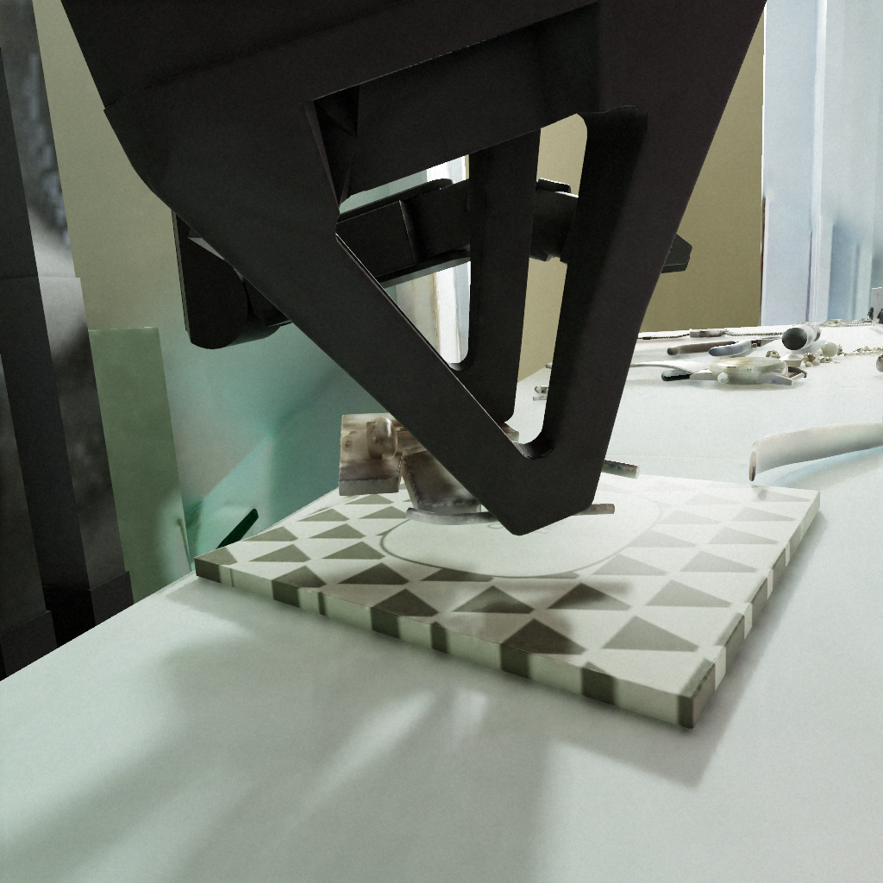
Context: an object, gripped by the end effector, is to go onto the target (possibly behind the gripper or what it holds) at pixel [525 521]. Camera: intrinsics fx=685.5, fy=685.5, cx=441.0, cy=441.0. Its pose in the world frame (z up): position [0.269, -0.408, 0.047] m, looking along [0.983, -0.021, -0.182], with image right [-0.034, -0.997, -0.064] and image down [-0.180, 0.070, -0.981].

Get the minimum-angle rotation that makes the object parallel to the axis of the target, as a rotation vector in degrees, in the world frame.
[-5, 13, 0]

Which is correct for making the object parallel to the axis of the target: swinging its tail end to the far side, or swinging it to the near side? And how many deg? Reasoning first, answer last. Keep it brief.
Leading end at [458, 466]
10 mm back along its center line: [460, 419]
If it were straight, that would be at [455, 416]
The difference has a component of 1.8 px to the near side
At about 0.81 px/mm, that's 1.8 / 0.81 = 2.2 mm
Its tail end leans asin(2.2 / 10) = 13° that way, so its leading end points to the far side
Answer: 13° to the far side

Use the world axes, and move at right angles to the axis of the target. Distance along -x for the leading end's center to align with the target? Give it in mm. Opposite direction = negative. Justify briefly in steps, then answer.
Move right ≈ 12.7 mm, along [-0.09, -1.00, 0.00]
Move to the far side ≈ 3.4 mm, along [1.00, -0.09, 0.00]
x: 12.7 × -0.09 + 3.4 × 1.0 = 2.3 mm
Answer: -2.3

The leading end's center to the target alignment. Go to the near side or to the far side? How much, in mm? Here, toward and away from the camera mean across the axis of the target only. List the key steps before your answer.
Leading end at [458, 466], target at [525, 521]
Gap along the axis ≈ 12.9 mm
Pushed straight on, it lands at [462, 529]
Its miss has a component of 5.2 px to the near side
Scale that way ≈ 1.53 px/mm
Offset = 5.2 / 1.53 = 3.4 mm
Answer: 3.4 mm to the far side

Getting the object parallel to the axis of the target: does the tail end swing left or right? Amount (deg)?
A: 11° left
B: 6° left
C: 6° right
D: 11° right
B

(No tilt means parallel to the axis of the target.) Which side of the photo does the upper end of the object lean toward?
The right.

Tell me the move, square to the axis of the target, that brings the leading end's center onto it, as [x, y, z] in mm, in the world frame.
[2.2, -12.9, 0.0]

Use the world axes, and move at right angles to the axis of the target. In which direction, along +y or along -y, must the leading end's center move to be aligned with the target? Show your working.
Move right ≈ 12.7 mm, along [-0.09, -1.00, 0.00]
Move to the far side ≈ 3.4 mm, along [1.00, -0.09, 0.00]
y: 12.7 × -1.0 + 3.4 × -0.09 = -13.0 mm
Answer: -y

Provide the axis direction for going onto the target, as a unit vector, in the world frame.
[0.00, 0.00, -1.00]
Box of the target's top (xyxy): [183, 457, 830, 700]
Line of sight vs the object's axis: 64°
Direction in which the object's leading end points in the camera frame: [-0.02, 0.92, 0.40]
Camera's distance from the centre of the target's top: 14.1 cm
